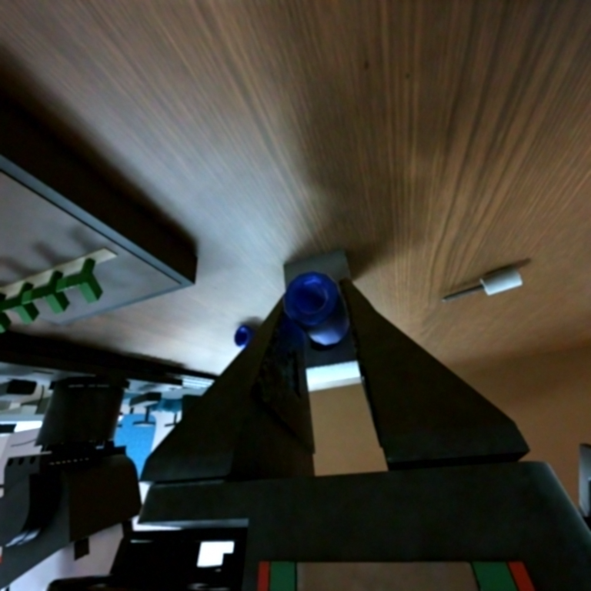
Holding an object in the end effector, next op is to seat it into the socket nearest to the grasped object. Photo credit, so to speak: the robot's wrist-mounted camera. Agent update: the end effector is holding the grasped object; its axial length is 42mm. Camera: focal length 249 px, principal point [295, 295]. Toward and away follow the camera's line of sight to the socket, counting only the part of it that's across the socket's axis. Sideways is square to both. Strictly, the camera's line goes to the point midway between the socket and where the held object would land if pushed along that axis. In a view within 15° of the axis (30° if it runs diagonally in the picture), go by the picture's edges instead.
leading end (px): [327, 323]
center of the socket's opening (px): [321, 329]
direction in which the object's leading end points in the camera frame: [0.28, 0.35, 0.90]
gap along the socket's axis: 4 mm
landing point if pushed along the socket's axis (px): [328, 325]
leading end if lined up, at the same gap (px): [320, 327]
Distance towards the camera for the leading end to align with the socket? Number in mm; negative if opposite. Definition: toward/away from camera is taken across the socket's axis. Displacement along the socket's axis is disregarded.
0
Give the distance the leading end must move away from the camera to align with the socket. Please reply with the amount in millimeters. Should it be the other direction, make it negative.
0
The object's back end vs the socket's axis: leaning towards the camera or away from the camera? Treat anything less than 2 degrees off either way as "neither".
towards
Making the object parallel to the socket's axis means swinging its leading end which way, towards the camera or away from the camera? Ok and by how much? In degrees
5 degrees towards
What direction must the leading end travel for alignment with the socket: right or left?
left
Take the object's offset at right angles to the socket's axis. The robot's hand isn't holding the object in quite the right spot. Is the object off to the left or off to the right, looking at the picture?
It's off to the right.
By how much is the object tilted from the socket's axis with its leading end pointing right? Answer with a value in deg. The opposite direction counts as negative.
3
